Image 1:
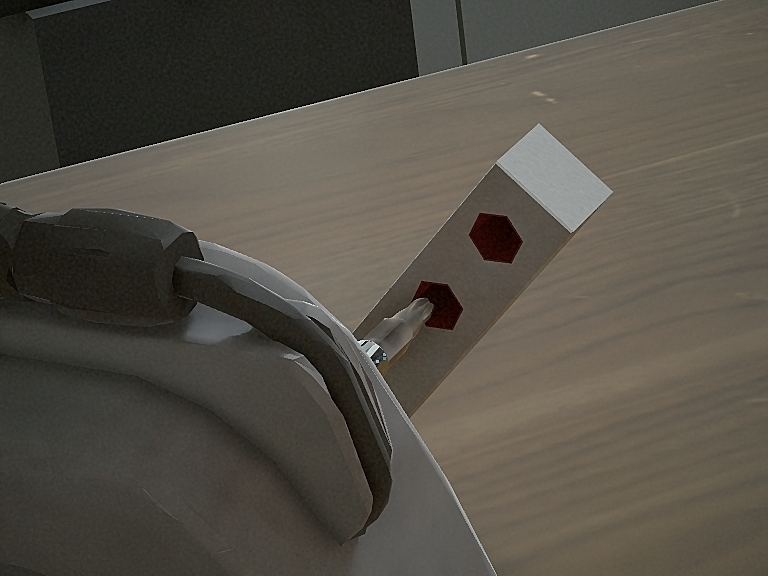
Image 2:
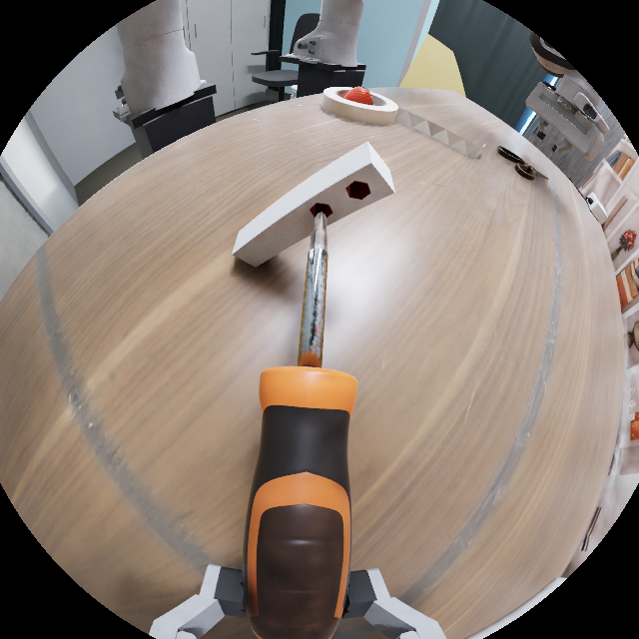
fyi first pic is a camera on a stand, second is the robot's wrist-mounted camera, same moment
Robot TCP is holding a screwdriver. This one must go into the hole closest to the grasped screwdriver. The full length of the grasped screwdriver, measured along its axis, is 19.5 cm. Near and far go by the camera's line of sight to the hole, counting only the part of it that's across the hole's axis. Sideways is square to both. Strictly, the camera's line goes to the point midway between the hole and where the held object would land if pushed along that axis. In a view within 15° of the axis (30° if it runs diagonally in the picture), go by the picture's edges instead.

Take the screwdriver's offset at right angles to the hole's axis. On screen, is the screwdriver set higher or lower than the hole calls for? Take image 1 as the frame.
higher

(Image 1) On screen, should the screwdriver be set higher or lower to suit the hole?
lower

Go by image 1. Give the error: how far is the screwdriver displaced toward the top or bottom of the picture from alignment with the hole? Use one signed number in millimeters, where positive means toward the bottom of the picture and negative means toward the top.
-2 mm

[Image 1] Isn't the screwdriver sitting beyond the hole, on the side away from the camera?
No

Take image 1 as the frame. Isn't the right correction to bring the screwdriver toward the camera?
No

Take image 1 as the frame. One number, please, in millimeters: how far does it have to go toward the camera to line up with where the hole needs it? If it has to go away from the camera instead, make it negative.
-1 mm
